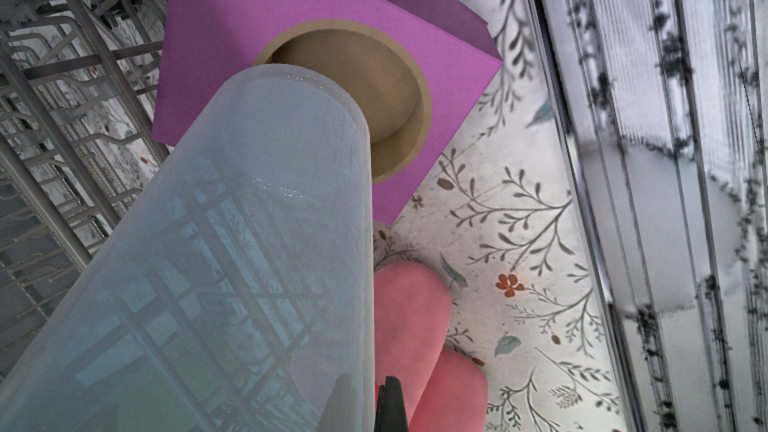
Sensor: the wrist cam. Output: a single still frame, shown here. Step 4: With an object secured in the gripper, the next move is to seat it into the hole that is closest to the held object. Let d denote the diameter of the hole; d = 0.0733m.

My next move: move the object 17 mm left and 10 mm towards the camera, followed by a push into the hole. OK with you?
No. That move goes the wrong way. Tilt the object's back end 5° towards the camera, pivoting on its leading end. Move the object 17 mm right and 10 mm towards the camera. Then push it straight in.
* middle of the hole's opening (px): (339, 116)
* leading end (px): (292, 135)
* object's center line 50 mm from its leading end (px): (266, 222)
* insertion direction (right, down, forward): [0.01, -0.67, 0.74]
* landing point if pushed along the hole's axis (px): (296, 124)
